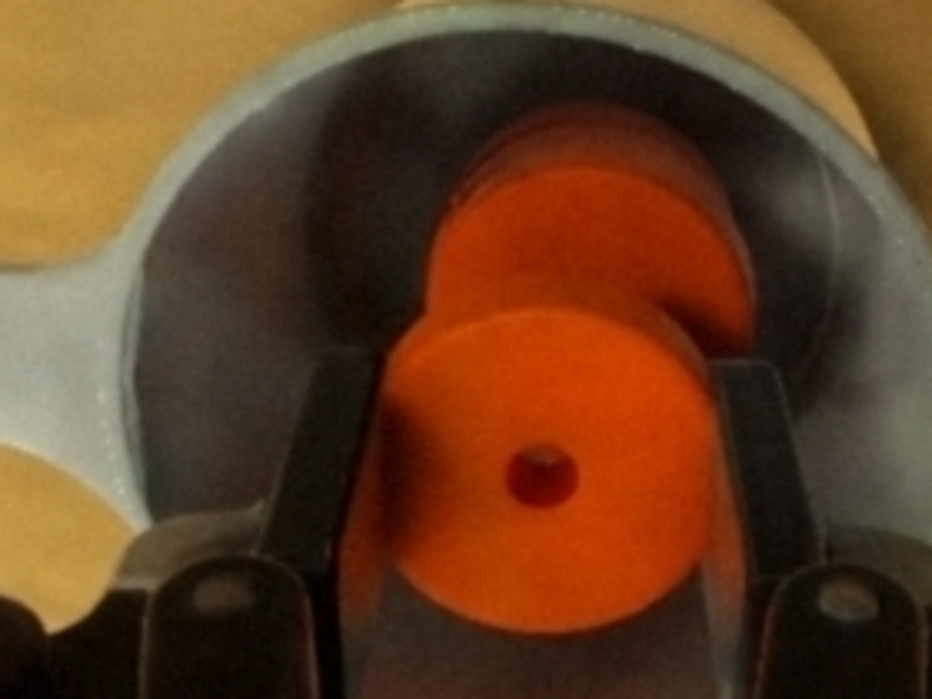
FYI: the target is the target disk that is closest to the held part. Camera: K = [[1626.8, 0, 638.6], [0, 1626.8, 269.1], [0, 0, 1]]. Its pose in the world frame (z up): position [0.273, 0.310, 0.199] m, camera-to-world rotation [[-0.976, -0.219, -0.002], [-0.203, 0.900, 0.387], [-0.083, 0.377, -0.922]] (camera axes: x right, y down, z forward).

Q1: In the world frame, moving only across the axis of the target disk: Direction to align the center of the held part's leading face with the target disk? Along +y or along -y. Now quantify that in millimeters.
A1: -y, 6 mm

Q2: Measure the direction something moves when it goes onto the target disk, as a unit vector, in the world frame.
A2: [0.00, 0.00, -1.00]

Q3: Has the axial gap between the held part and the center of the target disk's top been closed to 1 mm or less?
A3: no

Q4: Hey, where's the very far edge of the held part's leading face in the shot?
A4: (507, 578)

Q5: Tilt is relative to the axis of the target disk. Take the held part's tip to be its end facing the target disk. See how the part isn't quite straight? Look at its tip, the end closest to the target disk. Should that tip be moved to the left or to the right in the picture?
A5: Right

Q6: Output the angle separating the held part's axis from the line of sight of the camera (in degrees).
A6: 28°

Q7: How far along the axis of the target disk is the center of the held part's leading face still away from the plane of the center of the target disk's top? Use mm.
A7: 15 mm

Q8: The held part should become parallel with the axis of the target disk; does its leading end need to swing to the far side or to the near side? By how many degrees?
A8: near side, 2°

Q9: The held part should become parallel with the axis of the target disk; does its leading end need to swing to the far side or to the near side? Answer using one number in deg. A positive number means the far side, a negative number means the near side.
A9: -2

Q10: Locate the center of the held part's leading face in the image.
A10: (547, 432)

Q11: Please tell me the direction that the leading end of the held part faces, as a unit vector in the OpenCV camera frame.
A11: [-0.03, -0.37, 0.93]

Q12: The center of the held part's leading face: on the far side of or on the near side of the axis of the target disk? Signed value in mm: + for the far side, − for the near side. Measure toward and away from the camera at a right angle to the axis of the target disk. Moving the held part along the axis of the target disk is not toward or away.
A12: 6

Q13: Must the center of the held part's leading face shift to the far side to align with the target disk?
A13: no

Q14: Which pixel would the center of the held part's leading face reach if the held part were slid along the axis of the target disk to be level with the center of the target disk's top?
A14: (565, 370)

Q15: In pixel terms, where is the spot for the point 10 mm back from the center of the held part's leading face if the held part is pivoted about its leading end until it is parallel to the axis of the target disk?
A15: (534, 479)

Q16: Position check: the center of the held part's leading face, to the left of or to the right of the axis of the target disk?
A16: left

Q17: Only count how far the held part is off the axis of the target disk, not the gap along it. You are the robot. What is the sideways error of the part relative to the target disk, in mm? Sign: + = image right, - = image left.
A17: -1 mm

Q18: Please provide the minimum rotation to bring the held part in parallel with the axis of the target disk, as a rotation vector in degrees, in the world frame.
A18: [-2, 6, 0]

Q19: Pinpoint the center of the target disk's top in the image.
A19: (587, 323)

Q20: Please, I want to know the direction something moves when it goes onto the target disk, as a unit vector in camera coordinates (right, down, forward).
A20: [0.08, -0.38, 0.92]

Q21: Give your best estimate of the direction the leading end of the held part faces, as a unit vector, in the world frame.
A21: [0.11, 0.03, -0.99]
